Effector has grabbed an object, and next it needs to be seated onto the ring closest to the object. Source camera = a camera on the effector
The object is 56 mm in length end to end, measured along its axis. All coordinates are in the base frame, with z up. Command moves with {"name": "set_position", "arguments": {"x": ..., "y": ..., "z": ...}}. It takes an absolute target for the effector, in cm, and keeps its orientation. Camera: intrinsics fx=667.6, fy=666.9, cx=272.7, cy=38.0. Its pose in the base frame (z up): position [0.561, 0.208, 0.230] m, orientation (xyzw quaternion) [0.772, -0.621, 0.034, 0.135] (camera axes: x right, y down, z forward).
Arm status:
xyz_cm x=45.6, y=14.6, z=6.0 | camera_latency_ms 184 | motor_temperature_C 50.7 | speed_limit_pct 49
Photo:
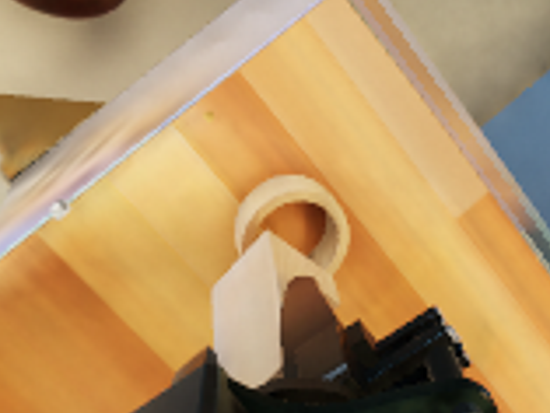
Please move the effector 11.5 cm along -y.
{"name": "set_position", "arguments": {"x": 45.6, "y": 3.1, "z": 6.0}}
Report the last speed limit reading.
49%
